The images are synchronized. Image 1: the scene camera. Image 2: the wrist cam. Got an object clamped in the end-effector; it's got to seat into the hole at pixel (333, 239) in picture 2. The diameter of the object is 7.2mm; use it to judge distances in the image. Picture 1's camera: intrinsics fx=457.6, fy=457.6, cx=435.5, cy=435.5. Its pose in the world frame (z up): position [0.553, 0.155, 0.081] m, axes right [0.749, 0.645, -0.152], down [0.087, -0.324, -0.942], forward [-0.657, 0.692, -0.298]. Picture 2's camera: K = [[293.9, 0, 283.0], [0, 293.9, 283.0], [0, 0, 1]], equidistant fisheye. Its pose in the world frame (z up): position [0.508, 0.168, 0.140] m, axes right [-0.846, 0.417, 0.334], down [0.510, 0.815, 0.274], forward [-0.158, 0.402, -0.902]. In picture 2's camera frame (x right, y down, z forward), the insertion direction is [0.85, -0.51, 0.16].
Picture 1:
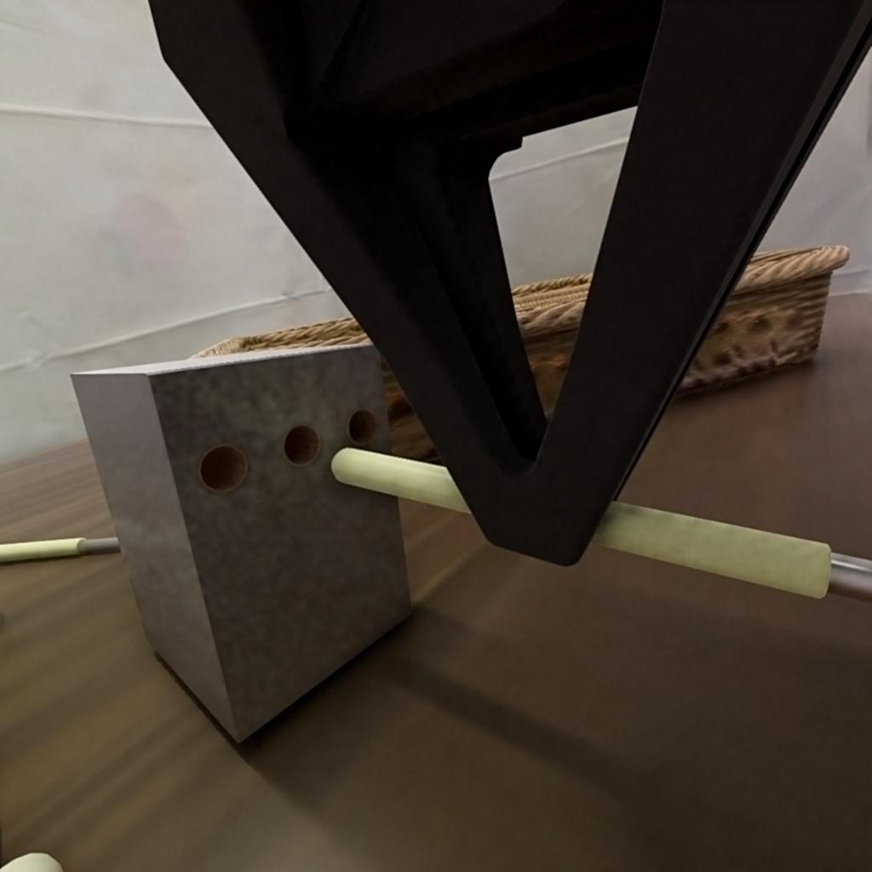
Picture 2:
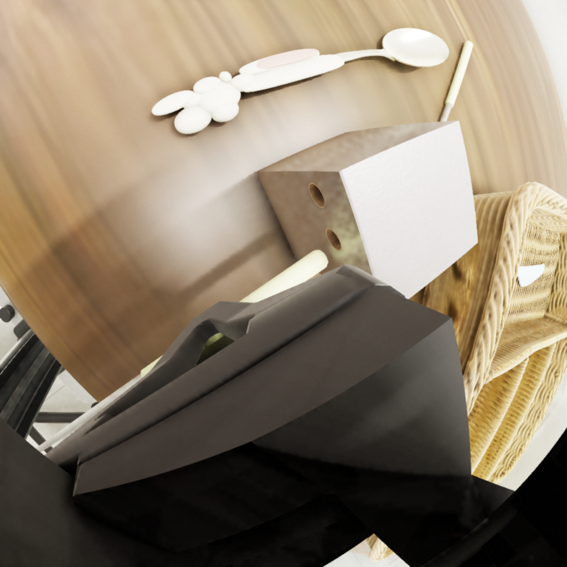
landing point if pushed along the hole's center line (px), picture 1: x=331, y=462
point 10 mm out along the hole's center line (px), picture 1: x=331, y=450

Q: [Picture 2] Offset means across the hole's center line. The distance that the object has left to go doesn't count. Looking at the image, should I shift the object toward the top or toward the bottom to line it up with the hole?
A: Shift it toward the top of the image.

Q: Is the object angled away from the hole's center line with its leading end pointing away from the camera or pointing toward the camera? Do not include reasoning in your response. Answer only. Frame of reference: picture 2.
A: toward

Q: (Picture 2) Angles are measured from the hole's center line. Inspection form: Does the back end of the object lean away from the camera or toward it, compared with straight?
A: The back end leans 5° away from the camera.
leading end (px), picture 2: x=324, y=255
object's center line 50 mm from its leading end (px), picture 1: x=570, y=515

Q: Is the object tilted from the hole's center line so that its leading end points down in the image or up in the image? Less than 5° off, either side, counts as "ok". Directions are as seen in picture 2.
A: ok

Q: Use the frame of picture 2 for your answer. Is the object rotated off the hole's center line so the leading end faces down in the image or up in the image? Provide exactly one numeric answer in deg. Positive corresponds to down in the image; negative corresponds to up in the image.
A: -3
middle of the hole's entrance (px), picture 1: x=301, y=445

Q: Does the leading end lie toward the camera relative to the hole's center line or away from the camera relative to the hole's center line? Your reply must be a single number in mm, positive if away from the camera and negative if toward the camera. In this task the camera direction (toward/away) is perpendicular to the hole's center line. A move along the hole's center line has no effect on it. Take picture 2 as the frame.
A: 7.9
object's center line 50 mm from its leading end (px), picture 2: x=206, y=335
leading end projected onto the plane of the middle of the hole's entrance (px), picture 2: x=331, y=251
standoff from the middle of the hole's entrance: 2.9 mm
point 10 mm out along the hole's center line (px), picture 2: x=308, y=254
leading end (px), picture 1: x=339, y=463
